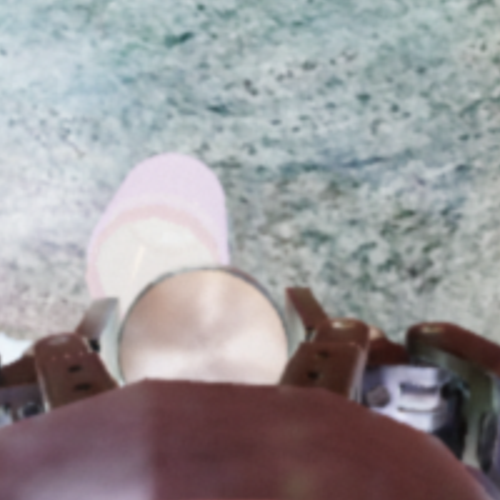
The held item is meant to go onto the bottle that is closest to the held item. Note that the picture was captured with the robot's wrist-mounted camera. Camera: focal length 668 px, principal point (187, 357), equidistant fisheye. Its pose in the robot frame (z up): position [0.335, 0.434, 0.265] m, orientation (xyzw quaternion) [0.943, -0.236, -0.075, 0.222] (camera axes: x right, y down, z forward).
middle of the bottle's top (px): (153, 279)
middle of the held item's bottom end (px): (204, 343)
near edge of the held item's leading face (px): (216, 262)
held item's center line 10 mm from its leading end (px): (203, 351)
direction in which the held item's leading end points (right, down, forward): [0.04, -0.21, 0.98]
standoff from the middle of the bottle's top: 12.7 mm
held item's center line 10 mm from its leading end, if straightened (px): (203, 360)
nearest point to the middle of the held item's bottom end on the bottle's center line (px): (149, 296)
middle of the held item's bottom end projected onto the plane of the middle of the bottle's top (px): (205, 324)
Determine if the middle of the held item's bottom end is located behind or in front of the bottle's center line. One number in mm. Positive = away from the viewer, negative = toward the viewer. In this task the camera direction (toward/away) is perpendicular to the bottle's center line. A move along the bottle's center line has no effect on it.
+11.8
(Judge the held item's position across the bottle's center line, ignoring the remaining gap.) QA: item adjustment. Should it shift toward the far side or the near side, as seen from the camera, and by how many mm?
Near side, 11.8 mm
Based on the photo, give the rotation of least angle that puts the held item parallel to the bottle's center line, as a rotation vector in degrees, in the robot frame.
[13, -7, 0]
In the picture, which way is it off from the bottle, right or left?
right
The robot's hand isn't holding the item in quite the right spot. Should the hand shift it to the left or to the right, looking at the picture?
It should shift it to the left.
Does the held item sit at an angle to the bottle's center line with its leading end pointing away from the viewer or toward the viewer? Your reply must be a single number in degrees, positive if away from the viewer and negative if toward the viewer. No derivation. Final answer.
+14
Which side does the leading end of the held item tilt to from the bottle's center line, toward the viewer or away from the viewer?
away
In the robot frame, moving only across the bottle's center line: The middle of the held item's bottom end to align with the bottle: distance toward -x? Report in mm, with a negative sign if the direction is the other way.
+6.3
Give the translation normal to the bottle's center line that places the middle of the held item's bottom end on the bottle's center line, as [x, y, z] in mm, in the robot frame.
[-6.3, 19.1, 0.0]
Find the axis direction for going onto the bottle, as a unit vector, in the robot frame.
[0.00, 0.00, -1.00]
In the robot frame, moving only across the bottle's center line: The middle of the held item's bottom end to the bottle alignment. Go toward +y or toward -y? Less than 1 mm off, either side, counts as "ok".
+y
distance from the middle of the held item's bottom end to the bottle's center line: 20.1 mm
